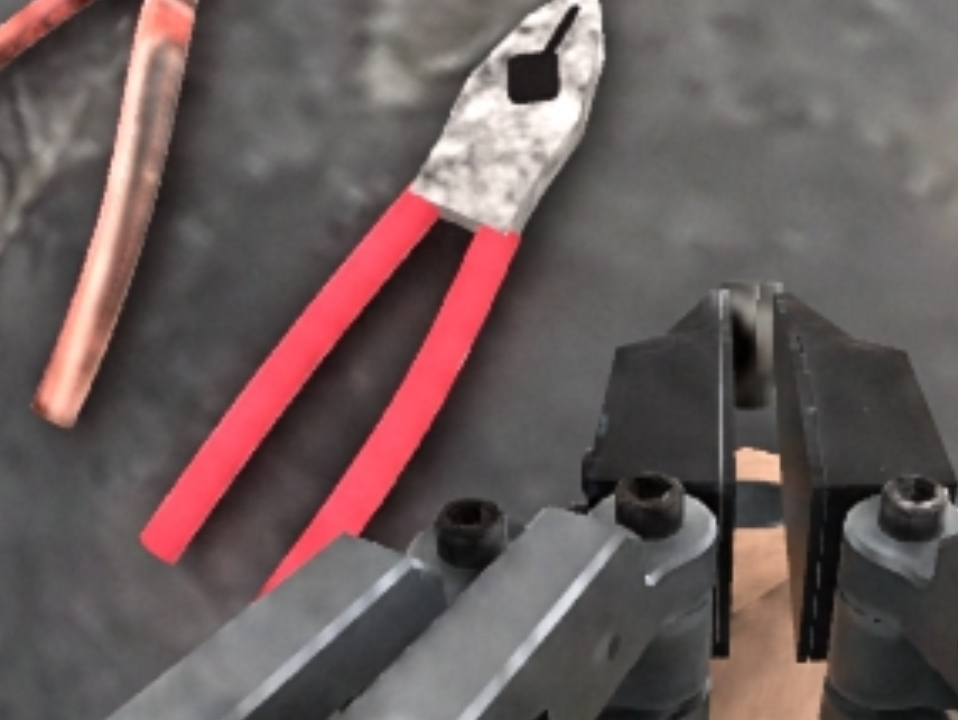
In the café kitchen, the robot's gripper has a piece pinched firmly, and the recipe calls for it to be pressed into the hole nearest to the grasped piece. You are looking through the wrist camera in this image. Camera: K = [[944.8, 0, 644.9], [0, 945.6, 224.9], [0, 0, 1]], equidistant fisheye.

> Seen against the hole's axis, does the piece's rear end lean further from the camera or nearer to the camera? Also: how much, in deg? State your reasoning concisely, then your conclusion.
If it were straight, the piece would be seen about 72° from end-on
It's seen about 80° from end-on
Its rear end leans 80 - 72 = 8° further from the camera, so its leading end points nearer to the camera
Final answer: 8 degrees further
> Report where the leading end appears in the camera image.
(748, 404)
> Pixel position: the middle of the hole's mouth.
(750, 503)
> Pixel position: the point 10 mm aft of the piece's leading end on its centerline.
(749, 335)
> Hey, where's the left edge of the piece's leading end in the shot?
(717, 403)
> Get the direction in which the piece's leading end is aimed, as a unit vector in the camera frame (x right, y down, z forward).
[0.00, 1.00, -0.02]
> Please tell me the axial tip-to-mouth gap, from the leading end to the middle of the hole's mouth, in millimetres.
14.6
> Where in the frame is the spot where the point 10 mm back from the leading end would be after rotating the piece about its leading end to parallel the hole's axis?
(749, 337)
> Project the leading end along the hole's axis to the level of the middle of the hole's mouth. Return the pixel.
(746, 496)
